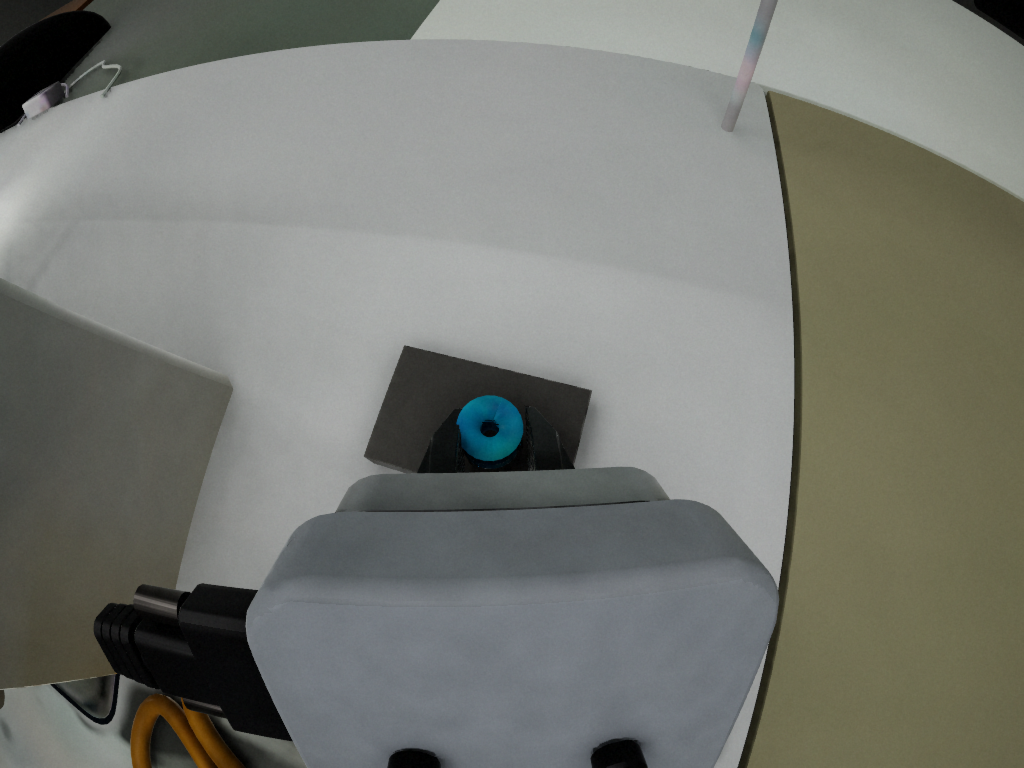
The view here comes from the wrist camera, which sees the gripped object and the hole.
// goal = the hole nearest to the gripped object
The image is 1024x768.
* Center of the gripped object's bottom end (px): (490, 438)
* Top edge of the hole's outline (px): (493, 416)
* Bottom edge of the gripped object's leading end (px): (490, 469)
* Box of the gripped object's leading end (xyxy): [460, 409, 521, 468]
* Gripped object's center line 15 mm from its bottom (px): (489, 428)
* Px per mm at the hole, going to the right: 2.8
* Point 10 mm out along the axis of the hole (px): (490, 437)
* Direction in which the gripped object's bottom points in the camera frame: [-0.02, 0.31, 0.95]
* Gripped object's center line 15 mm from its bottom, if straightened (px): (486, 426)
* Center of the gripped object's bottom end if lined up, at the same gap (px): (491, 438)
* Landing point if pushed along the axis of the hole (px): (493, 445)
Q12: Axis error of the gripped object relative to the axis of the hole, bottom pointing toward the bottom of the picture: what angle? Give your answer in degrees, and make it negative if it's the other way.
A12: -2
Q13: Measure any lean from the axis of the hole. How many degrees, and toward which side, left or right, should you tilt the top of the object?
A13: 4 degrees, left
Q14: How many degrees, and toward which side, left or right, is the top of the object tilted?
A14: 4 degrees, right
